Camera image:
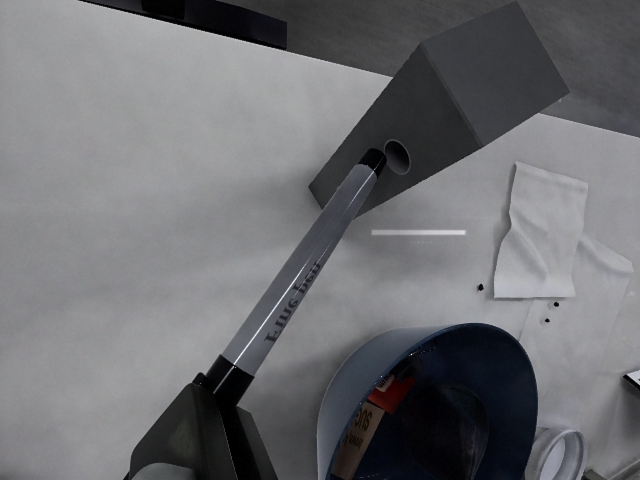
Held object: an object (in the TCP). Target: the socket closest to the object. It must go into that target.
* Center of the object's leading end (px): (376, 156)
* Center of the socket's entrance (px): (396, 157)
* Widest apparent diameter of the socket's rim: 35 px
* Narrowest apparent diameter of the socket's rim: 22 px
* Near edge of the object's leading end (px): (383, 151)
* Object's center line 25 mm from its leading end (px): (344, 205)
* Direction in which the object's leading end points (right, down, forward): [0.52, -0.78, 0.35]
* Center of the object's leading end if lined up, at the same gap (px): (387, 162)
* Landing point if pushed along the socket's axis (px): (385, 151)
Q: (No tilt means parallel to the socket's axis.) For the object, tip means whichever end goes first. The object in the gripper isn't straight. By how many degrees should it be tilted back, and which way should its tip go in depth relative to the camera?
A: 7°, tip toward the camera
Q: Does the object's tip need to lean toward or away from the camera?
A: It needs to lean toward the camera.
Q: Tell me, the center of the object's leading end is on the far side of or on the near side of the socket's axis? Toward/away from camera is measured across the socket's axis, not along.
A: Far side
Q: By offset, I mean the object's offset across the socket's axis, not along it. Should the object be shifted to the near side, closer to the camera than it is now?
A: Yes
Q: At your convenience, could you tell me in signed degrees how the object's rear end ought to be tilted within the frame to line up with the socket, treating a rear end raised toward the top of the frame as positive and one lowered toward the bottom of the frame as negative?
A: +22°
